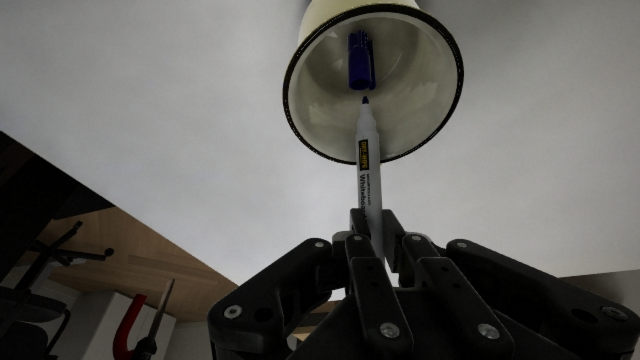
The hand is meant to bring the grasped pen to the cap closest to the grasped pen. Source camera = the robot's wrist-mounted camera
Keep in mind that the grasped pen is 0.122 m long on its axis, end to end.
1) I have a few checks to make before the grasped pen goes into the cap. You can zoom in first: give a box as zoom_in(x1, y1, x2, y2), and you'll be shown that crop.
zoom_in(330, 50, 430, 150)
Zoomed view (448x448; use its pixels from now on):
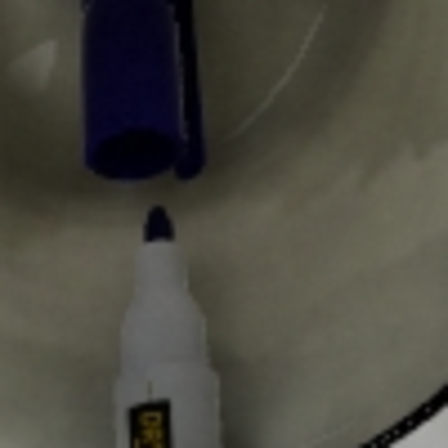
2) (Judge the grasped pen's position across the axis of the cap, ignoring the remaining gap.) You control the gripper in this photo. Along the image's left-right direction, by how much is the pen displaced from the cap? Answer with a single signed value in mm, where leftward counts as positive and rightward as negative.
-3 mm
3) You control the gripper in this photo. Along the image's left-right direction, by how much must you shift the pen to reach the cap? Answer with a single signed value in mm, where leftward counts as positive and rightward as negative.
+3 mm
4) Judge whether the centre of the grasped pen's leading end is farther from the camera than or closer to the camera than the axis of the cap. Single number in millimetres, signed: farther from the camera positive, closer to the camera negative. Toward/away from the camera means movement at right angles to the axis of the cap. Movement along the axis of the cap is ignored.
2
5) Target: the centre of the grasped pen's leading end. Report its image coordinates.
(157, 206)
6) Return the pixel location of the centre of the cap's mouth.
(134, 154)
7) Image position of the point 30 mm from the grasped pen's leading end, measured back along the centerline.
(166, 391)
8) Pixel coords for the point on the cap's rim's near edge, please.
(132, 130)
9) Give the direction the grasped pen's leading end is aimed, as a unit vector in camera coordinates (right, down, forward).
[-0.01, -0.98, 0.21]
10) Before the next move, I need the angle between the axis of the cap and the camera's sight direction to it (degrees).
58 degrees
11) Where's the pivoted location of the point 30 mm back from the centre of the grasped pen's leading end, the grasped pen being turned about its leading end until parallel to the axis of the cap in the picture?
(166, 390)
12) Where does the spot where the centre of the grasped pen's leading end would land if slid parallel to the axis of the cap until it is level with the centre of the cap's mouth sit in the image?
(155, 159)
